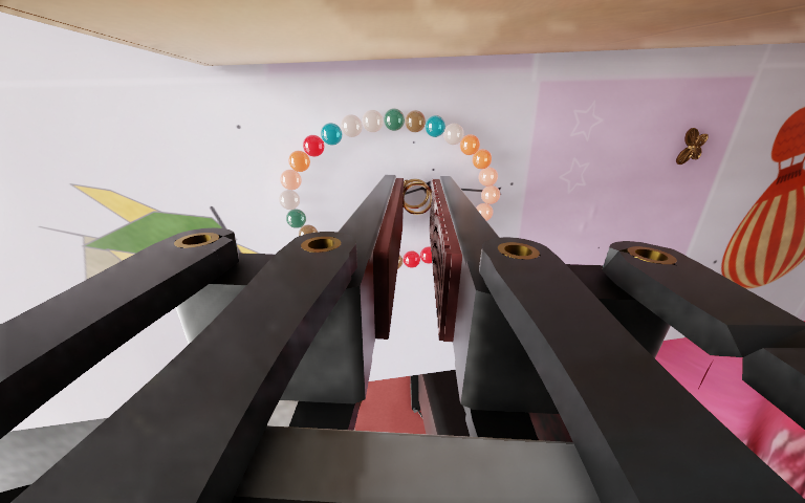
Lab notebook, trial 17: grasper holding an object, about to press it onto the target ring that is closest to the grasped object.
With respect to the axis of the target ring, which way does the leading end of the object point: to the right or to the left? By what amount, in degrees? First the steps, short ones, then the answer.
Leading end at (417, 198)
10 mm back along its center line: (418, 199)
If it were straight, that would be at (422, 205)
The difference has a component of 4.7 px to the left
At about 2.71 px/mm, that's 4.7 / 2.71 = 1.7 mm
Its back end leans asin(1.7 / 10) = 10° that way, so its leading end points to the right
Final answer: right, 10 degrees
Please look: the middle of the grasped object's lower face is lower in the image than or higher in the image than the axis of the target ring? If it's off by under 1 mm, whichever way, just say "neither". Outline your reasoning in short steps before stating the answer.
Leading end at (417, 198), target ring at (414, 193)
Gap along the axis ≈ 6.8 mm
Pushed straight on, it lands at (415, 193)
Its miss has a component of 0.1 px toward the bottom of the picture
Scale that way ≈ 2.39 px/mm
Offset = 0.1 / 2.39 = 0.0 mm
Final answer: neither
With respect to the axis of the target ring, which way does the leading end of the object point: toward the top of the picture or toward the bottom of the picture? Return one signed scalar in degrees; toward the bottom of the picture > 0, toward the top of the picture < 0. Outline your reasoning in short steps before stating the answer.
Leading end at (417, 198)
10 mm back along its center line: (418, 199)
If it were straight, that would be at (422, 205)
The difference has a component of 5.3 px toward the top of the picture
At about 2.69 px/mm, that's 5.3 / 2.69 = 2.0 mm
Its back end leans asin(2.0 / 10) = 12° that way, so its leading end points toward the bottom of the picture
Final answer: 12
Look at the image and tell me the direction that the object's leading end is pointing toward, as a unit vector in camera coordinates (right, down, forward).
[0.04, -0.23, 0.97]
